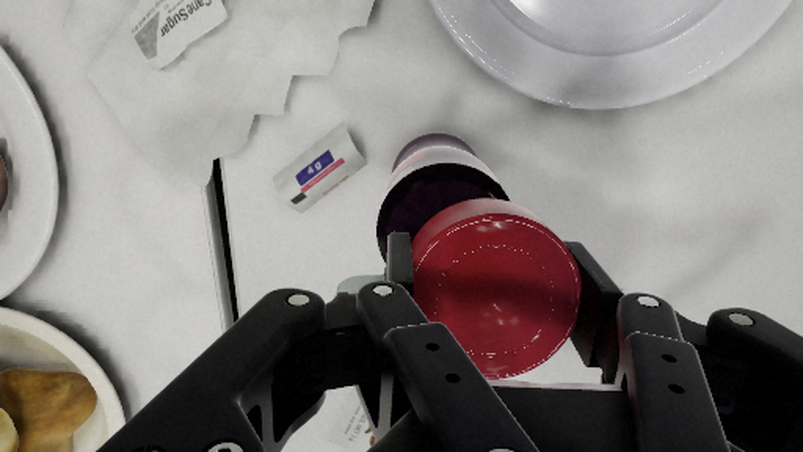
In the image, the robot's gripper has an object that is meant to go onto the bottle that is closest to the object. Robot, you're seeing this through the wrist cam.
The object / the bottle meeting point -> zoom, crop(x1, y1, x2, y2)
crop(280, 70, 620, 410)
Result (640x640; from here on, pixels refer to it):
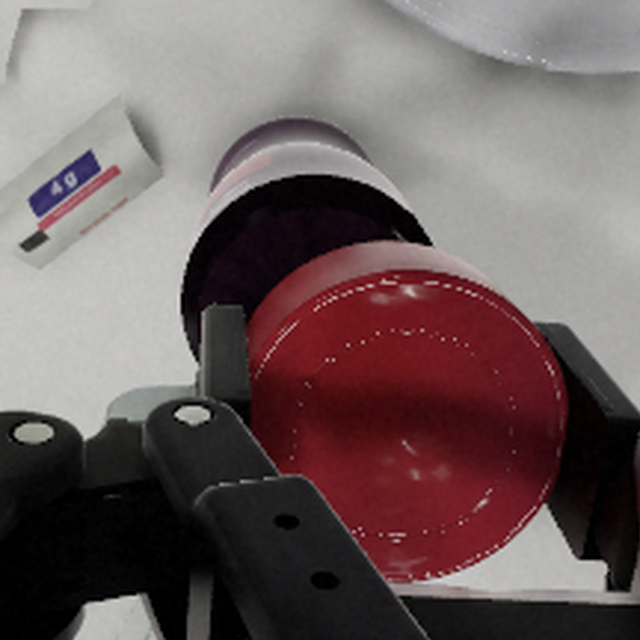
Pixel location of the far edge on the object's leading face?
(413, 520)
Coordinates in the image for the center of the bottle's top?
(315, 324)
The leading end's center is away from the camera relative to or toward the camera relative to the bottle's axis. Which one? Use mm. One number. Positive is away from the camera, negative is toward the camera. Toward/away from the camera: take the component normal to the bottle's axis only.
8.5
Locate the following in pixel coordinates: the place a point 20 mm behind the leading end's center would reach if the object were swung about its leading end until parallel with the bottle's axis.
(397, 440)
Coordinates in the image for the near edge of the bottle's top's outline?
(287, 210)
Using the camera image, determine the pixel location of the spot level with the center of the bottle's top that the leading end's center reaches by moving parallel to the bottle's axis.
(372, 357)
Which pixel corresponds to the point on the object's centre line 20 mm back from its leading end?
(402, 435)
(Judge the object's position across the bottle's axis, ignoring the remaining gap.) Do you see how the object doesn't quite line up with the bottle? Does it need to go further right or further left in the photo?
It needs to go further left.
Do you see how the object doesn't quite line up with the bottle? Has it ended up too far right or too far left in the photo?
It's ended up too far right.
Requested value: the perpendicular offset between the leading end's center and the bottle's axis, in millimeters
11.9 mm
